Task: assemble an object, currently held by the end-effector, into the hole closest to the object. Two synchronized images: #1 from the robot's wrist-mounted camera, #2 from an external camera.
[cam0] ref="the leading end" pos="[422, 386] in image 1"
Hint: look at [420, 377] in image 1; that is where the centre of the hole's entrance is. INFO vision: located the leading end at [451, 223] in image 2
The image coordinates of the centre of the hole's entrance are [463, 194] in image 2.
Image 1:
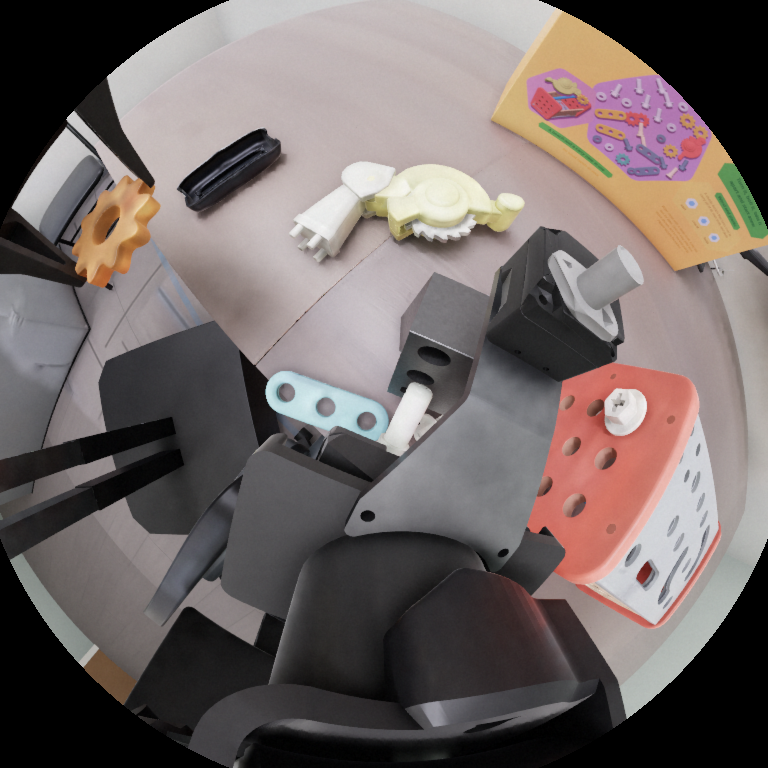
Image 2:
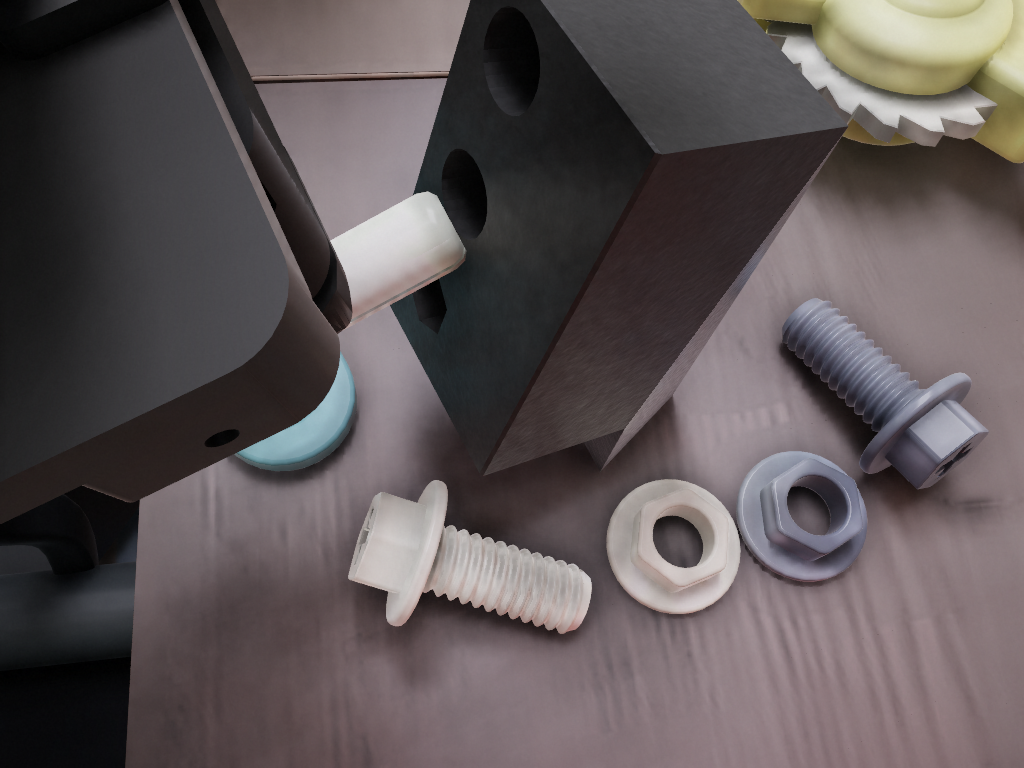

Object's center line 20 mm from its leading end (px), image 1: [406, 418]
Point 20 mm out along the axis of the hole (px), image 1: [407, 411]
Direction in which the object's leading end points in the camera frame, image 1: [0.41, -0.88, -0.24]
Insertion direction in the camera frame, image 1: [0.37, -0.87, 0.33]
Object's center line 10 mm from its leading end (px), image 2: [401, 250]
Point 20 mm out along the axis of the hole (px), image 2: [358, 211]
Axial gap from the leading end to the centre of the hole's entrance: 0.31 cm
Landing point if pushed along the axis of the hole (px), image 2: [467, 220]
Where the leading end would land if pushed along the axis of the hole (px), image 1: [424, 381]
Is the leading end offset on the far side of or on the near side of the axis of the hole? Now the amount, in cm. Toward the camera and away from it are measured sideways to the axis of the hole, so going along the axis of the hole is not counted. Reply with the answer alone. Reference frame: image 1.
0.34 cm to the far side
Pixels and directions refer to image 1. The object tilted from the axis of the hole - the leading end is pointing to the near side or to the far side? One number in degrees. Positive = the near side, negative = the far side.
33
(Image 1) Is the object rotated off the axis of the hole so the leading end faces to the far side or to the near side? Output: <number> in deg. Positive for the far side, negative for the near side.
-33
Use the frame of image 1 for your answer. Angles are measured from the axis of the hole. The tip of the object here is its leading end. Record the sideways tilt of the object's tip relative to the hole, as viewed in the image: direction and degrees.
Right, 5°
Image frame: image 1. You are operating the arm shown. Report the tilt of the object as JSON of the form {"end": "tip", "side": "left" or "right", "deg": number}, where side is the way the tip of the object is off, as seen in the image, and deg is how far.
{"end": "tip", "side": "right", "deg": 5}
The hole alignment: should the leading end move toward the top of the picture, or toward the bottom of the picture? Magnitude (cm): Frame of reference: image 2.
0.45 cm up
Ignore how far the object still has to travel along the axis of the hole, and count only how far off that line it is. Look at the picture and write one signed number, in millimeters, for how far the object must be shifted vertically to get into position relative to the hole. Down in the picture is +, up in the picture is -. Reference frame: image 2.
-4.5 mm
